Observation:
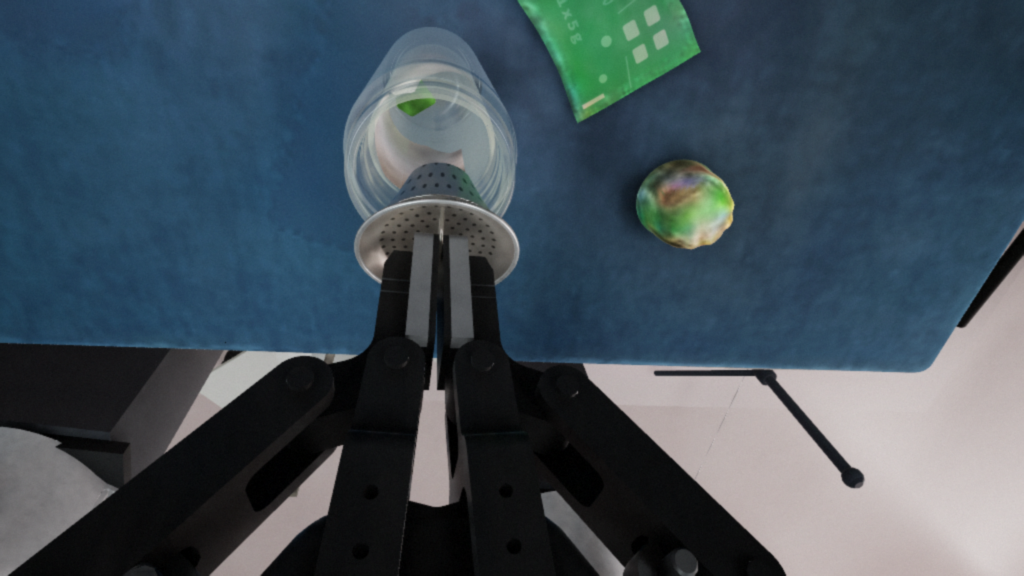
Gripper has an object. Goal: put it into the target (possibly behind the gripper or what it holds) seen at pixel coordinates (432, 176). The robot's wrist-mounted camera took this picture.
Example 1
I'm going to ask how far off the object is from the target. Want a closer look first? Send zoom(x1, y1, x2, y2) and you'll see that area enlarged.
zoom(280, 70, 570, 360)
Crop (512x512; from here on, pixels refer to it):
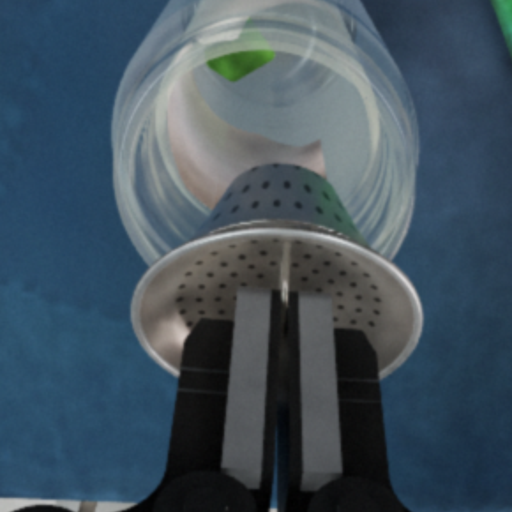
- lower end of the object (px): [282, 204]
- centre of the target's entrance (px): [268, 188]
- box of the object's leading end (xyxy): [221, 160, 341, 244]
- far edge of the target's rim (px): [269, 310]
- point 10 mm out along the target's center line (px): [268, 206]
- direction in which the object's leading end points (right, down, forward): [-0.06, -0.84, 0.54]
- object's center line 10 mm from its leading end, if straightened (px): [282, 224]
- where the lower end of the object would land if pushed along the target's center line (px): [282, 190]
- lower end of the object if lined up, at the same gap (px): [268, 203]

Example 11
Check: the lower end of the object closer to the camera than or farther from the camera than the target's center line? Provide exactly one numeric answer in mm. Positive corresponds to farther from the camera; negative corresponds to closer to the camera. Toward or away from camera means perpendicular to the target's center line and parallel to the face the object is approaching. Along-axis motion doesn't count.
0

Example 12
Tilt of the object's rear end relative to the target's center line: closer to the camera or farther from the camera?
farther

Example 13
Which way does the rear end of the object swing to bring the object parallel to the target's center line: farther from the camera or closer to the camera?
closer

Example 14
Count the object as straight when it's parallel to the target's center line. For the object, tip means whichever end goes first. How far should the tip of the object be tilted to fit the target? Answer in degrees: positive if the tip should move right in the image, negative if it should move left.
-2°

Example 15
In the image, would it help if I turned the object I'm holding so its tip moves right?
No
